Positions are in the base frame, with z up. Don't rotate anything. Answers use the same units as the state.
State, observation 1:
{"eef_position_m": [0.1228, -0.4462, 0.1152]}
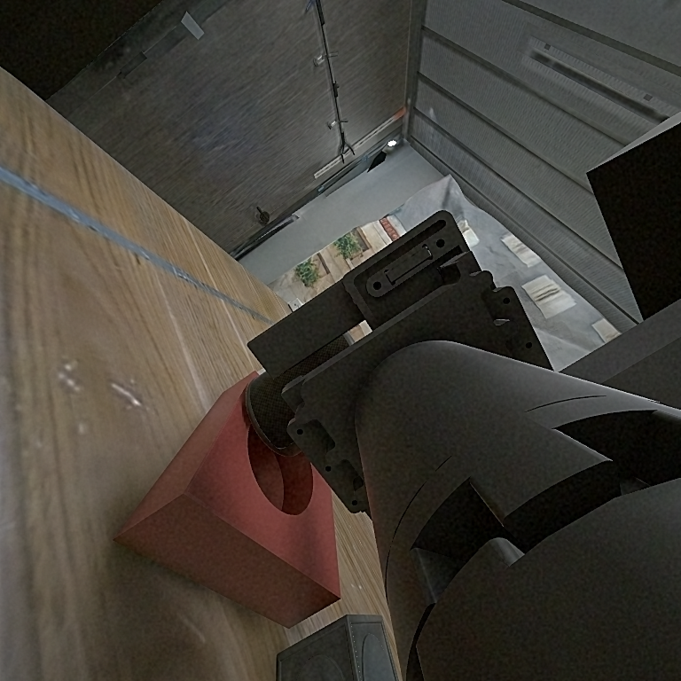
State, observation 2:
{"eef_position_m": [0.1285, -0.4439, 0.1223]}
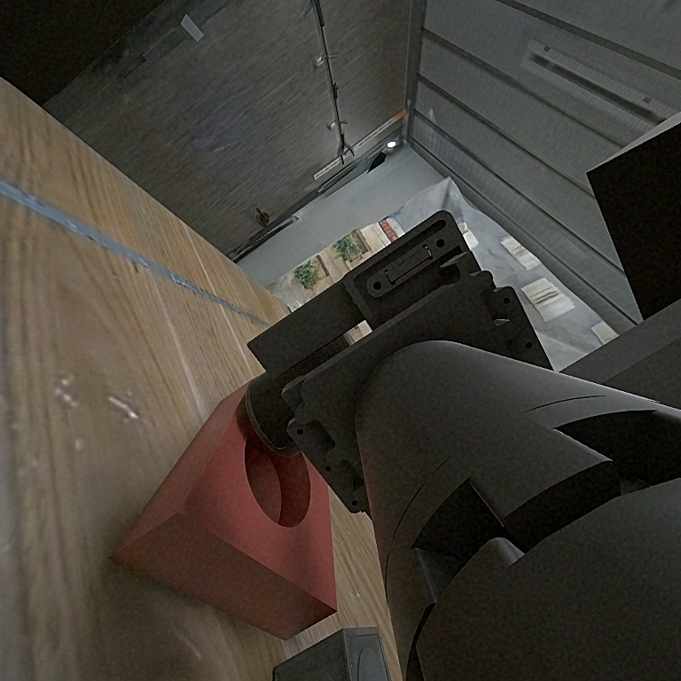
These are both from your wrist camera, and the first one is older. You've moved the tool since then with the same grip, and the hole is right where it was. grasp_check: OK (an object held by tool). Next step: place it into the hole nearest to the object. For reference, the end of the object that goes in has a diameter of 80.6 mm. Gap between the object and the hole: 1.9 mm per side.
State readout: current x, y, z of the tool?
[0.1285, -0.4439, 0.1223]
